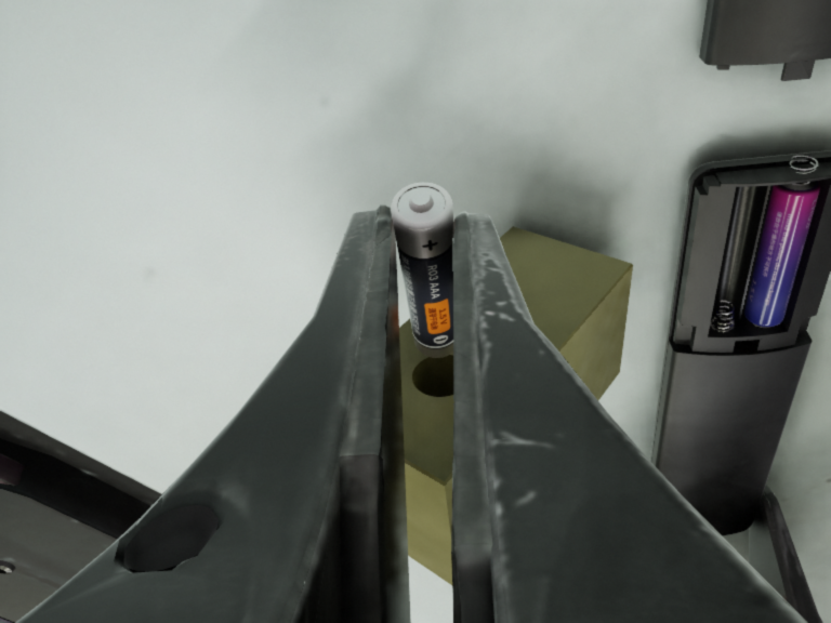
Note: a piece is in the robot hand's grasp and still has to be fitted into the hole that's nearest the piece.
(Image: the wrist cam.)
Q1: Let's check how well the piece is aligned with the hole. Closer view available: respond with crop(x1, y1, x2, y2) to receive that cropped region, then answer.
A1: crop(330, 170, 660, 500)
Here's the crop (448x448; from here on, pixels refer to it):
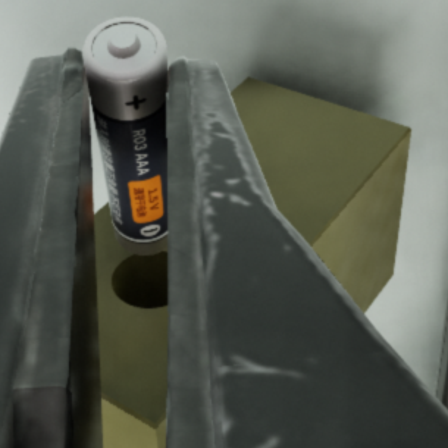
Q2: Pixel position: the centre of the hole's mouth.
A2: [151, 278]
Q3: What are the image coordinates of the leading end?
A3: [146, 229]
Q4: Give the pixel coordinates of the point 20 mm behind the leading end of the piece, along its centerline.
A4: [137, 155]
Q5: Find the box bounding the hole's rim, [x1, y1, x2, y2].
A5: [111, 250, 191, 308]
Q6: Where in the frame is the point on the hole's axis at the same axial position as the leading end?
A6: [148, 253]
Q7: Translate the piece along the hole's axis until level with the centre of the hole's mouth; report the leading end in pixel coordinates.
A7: [148, 253]
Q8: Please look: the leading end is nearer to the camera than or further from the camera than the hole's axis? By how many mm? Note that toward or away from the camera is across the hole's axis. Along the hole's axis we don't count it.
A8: 5.7 mm further
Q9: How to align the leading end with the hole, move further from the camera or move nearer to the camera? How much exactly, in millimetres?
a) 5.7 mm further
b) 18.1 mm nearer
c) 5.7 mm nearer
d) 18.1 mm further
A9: c
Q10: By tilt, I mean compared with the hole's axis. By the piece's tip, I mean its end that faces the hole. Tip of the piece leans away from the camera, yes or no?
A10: Yes
